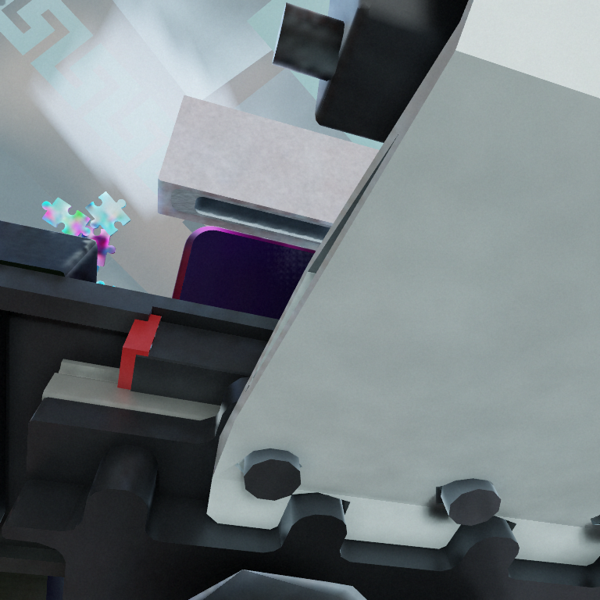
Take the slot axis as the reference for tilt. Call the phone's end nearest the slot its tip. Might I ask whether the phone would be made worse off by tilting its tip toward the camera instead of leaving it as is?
Yes
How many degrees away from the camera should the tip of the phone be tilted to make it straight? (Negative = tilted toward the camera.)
7°
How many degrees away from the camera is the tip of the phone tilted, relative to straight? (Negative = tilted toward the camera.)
-7°
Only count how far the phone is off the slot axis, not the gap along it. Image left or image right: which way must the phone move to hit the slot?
Image left
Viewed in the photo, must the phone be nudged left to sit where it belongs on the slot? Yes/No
Yes
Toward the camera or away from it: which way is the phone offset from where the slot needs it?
Toward
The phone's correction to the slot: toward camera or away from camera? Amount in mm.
Away from camera, 12.6 mm.
